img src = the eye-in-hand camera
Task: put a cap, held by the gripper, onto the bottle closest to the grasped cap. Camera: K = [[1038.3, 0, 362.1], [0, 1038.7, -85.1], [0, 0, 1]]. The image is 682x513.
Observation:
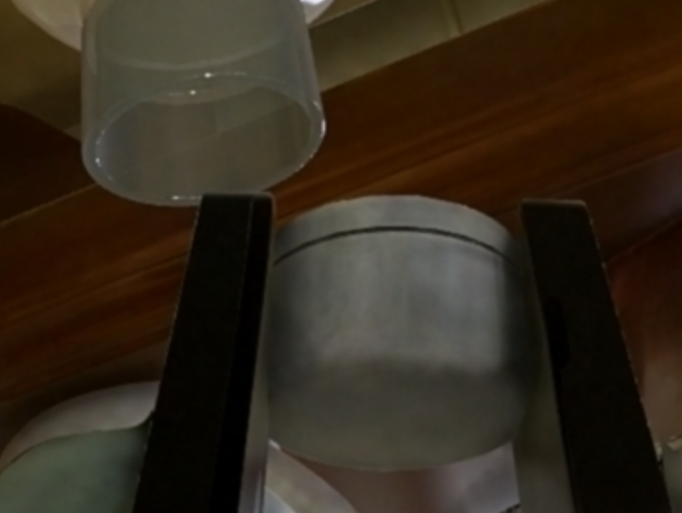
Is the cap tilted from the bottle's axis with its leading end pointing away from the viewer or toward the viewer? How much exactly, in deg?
away, 5°
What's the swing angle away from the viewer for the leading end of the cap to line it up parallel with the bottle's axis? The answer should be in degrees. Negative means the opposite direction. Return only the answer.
-5
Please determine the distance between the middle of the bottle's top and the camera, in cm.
11.6 cm
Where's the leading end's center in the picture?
[390, 265]
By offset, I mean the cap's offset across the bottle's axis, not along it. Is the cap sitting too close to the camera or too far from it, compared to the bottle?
Too far
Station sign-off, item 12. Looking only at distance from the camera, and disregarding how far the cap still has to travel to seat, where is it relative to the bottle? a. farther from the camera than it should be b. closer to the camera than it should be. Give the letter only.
a
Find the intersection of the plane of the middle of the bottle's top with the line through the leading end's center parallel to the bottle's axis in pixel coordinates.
[362, 134]
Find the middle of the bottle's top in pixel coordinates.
[206, 147]
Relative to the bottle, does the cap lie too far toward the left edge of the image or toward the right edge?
It lies too far toward the right edge.
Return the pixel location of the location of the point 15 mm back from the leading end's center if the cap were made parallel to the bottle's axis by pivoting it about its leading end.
[423, 419]
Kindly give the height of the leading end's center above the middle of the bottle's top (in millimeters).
16 mm
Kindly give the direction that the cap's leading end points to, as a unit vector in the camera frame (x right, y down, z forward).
[-0.01, -0.67, 0.75]
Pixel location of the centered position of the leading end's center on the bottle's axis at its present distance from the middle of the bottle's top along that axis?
[220, 284]
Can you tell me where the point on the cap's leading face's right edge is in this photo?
[522, 262]
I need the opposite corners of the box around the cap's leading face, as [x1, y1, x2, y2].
[259, 192, 521, 328]
